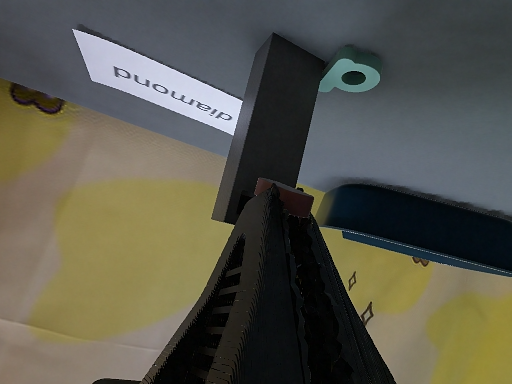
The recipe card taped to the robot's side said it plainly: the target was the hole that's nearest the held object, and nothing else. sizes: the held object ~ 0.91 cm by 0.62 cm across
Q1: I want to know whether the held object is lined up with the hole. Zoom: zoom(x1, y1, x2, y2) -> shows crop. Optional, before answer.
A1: zoom(210, 120, 360, 270)
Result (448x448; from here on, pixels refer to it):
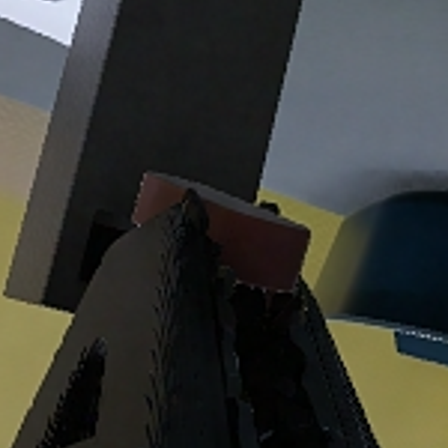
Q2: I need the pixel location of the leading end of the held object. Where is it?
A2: (162, 199)
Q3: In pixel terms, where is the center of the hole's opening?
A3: (128, 255)
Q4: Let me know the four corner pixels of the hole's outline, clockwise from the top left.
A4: (95, 207), (177, 232), (160, 302), (77, 279)
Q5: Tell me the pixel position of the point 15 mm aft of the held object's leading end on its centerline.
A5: (213, 225)
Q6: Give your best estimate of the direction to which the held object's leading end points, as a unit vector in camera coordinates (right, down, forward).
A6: [-0.33, -0.20, 0.92]
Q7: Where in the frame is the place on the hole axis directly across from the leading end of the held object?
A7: (194, 259)
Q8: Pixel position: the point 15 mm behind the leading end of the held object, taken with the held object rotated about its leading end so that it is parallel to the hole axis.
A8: (223, 193)
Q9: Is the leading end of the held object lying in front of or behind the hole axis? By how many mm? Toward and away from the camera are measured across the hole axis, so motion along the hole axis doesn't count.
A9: 4 mm in front
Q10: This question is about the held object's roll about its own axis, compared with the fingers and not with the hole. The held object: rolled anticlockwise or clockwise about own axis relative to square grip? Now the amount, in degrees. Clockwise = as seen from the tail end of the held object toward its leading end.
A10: 7 degrees anticlockwise
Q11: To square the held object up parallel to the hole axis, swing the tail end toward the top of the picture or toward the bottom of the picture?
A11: Up
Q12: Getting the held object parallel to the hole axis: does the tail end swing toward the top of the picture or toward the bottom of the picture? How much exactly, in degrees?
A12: 13 degrees up
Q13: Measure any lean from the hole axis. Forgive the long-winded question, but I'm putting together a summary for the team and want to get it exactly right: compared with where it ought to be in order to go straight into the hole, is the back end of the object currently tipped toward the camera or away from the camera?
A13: Toward
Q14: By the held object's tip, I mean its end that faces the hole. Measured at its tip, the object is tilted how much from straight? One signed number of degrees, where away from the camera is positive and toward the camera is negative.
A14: +4°
